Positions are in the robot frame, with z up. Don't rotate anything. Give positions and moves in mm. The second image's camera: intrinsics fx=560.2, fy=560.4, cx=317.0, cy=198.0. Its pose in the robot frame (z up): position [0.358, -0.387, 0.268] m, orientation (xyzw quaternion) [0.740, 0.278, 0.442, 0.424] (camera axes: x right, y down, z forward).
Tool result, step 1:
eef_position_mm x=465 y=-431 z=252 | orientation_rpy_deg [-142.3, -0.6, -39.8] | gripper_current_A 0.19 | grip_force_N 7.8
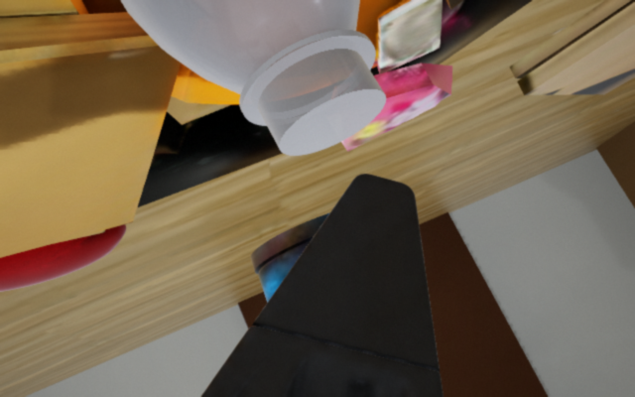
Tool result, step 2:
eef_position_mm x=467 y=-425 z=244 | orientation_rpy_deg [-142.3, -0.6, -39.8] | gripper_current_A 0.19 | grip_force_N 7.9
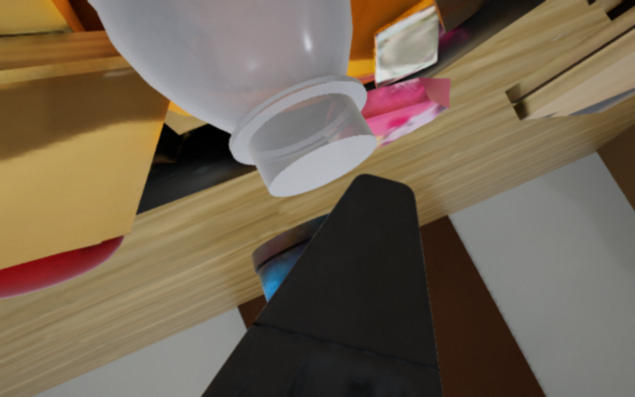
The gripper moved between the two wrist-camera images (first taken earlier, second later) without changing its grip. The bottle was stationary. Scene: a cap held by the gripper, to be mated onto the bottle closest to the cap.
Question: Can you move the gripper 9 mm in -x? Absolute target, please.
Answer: x=458 y=-425 z=244

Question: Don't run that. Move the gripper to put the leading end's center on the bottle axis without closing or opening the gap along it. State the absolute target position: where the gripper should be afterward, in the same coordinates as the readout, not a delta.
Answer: x=471 y=-420 z=244
